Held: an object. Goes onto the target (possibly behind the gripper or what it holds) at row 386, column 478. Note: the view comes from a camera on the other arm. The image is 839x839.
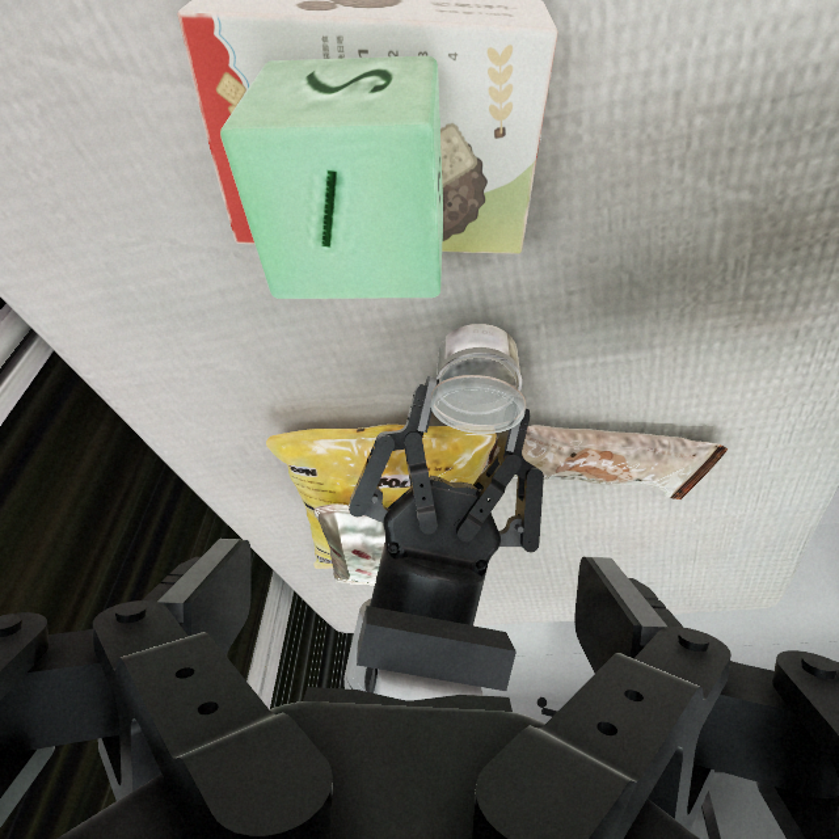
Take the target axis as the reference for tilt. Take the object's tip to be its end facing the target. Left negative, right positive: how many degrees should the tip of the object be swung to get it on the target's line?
-7°
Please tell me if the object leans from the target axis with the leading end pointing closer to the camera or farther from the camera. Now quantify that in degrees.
11° closer
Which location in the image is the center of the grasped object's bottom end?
[477, 401]
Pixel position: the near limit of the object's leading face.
[475, 374]
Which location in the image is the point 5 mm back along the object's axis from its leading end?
[477, 408]
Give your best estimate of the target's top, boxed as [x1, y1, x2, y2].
[435, 354, 522, 415]
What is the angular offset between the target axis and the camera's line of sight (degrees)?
45
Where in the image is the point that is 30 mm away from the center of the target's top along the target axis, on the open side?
[479, 419]
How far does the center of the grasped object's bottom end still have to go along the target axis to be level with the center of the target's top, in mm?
14.4 mm
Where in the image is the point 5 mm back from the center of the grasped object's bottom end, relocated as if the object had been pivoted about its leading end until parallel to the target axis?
[478, 407]
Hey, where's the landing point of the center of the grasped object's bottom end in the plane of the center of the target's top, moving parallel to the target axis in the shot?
[477, 386]
